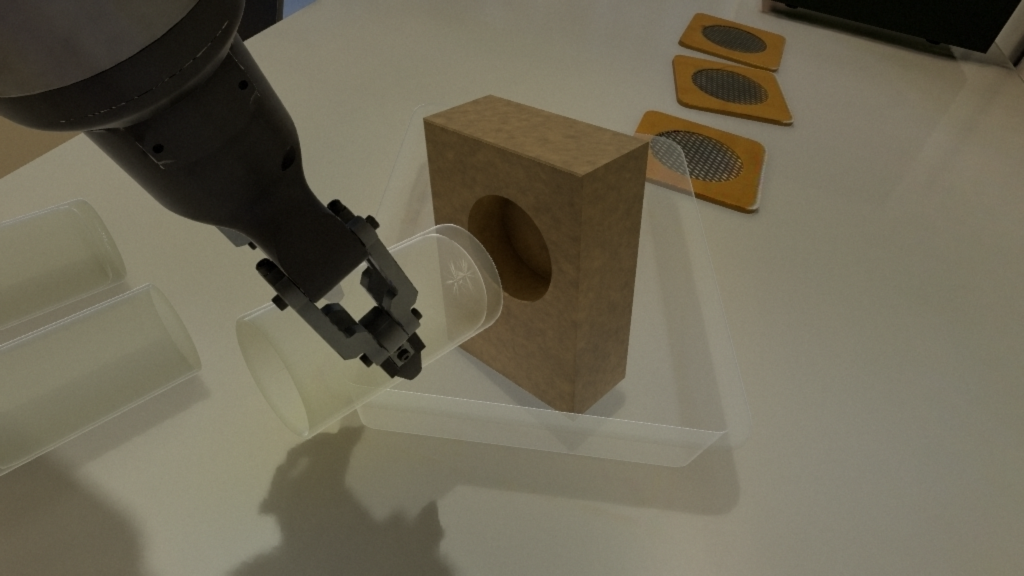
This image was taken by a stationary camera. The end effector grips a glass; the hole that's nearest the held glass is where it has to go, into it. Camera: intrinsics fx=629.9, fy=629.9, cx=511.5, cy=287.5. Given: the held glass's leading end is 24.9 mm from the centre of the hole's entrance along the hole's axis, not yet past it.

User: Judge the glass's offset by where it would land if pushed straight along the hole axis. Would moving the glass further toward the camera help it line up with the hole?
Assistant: Yes
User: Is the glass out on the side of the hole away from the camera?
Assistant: Yes
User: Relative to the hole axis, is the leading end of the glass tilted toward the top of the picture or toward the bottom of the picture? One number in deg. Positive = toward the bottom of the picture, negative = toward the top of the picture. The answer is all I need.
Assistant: 1
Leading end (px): (467, 273)
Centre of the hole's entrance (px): (507, 250)
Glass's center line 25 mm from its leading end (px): (432, 292)
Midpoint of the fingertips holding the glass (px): (377, 337)
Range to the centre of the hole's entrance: 35.7 cm
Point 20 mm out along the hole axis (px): (482, 264)
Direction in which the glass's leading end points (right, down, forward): [0.70, -0.41, 0.58]
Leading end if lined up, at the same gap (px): (475, 268)
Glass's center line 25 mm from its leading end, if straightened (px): (432, 293)
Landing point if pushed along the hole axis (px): (498, 256)
